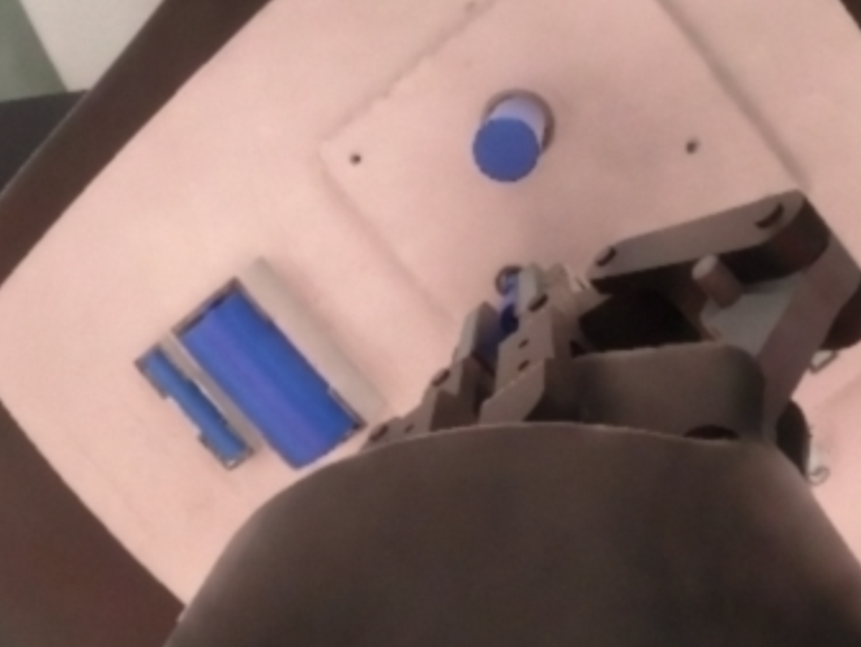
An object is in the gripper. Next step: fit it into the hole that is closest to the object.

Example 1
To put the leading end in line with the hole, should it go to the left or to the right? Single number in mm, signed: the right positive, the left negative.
-0.8
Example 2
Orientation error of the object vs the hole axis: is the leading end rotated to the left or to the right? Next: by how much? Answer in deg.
Can't tell exactly from this view: probably between 47° left and 16° right. I'd look again from closer, or from another side.
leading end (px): [517, 284]
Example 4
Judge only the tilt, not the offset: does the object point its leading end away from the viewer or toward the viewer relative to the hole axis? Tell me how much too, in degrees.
Hard to tell from this view: somewhere between 26° toward and 37° away. I'd look again from closer, or from another side.
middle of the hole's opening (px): [515, 283]
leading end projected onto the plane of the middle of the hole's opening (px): [518, 282]
